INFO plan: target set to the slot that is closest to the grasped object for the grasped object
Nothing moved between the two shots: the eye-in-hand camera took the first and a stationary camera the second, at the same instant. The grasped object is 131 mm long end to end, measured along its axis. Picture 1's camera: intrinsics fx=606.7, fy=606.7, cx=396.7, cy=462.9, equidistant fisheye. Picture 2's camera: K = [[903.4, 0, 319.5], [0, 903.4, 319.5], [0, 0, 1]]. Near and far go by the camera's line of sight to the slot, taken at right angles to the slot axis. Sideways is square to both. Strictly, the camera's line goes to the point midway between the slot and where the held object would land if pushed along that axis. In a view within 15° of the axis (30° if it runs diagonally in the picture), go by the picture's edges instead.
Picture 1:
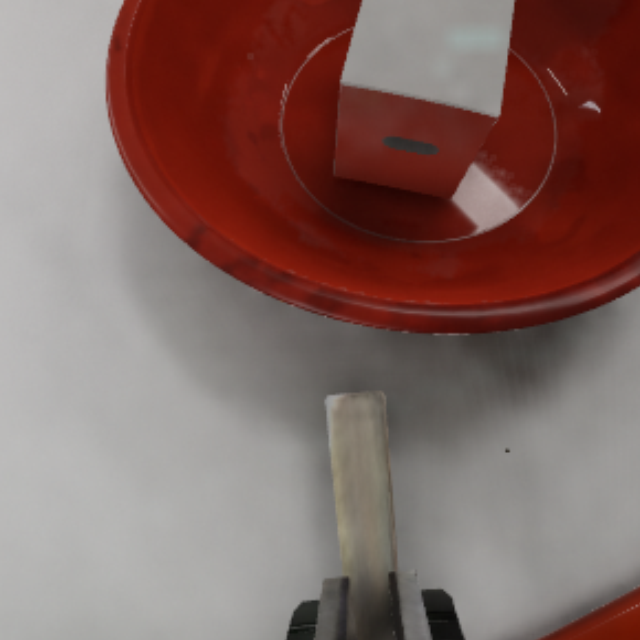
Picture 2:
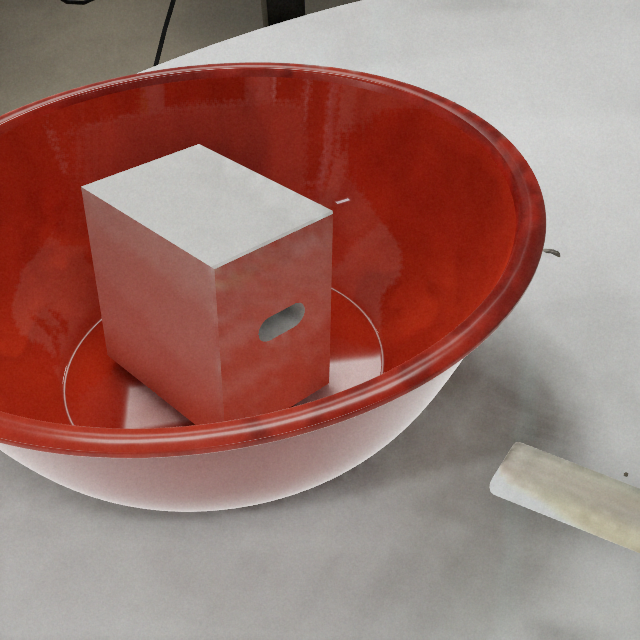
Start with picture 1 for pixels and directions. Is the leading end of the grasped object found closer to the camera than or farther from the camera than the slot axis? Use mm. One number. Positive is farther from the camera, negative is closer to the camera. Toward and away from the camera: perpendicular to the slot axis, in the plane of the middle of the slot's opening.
-1.6
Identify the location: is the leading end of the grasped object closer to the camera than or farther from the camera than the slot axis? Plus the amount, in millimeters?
closer, 1.6 mm
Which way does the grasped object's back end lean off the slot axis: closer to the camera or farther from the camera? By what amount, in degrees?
0°
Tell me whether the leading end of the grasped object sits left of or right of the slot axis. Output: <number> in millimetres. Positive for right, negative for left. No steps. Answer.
-2.6
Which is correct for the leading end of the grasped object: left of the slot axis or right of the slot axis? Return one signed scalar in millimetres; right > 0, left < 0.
-2.6
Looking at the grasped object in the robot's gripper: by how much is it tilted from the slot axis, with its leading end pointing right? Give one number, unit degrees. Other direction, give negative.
-14
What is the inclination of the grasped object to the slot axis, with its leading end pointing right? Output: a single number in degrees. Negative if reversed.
-14
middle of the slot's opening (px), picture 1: (410, 145)
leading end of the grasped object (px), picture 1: (354, 393)
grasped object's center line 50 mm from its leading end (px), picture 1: (374, 605)
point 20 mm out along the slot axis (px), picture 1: (397, 214)
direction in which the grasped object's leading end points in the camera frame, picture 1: [-0.09, -1.00, -0.04]
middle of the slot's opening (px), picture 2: (282, 322)
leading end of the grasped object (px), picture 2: (501, 465)
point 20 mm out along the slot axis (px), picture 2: (342, 359)
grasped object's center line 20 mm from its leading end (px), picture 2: (604, 505)
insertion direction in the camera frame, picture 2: [-0.70, -0.42, 0.58]
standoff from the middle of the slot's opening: 65.7 mm
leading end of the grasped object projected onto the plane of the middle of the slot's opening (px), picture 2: (273, 321)
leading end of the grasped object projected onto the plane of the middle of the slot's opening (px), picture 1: (401, 141)
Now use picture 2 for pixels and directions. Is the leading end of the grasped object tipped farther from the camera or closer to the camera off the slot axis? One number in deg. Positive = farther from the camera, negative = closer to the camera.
-9
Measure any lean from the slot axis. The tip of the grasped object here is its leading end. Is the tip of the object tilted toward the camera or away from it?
toward
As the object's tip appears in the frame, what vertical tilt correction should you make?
Tip tilted up
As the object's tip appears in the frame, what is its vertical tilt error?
Tip tilted down
